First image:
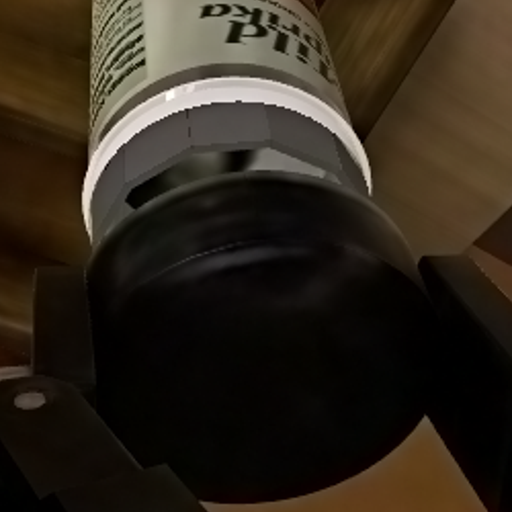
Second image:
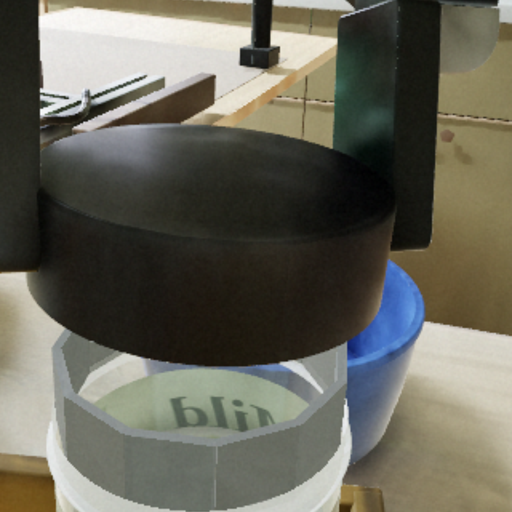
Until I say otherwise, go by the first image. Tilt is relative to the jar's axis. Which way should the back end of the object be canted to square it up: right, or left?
It should be canted left.
